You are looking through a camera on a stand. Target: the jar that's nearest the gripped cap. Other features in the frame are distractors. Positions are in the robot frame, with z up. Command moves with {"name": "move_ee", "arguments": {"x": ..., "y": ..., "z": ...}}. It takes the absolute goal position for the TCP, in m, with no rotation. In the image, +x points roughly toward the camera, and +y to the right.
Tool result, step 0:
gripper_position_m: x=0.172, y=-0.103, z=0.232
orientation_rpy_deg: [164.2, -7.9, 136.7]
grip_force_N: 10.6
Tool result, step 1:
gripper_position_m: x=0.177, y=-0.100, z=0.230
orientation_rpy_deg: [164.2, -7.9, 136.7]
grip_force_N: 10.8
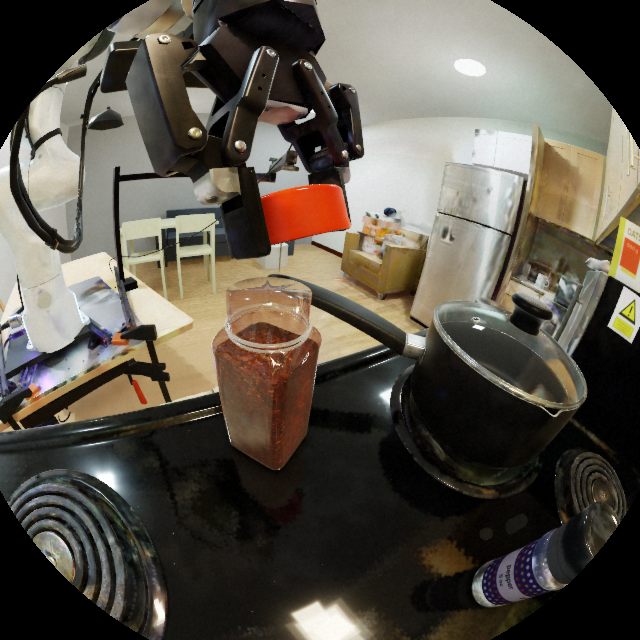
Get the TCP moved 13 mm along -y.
{"name": "move_ee", "arguments": {"x": 0.177, "y": -0.113, "z": 0.230}}
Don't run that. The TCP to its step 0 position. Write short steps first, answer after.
Now at x=0.177, y=-0.100, z=0.230
Move by x=-0.005, y=-0.003, z=0.002
x: 0.177 - 0.005 = 0.172
y: -0.100 - 0.003 = -0.103
z: 0.230 + 0.002 = 0.232
Final answer: {"name": "move_ee", "arguments": {"x": 0.172, "y": -0.103, "z": 0.232}}
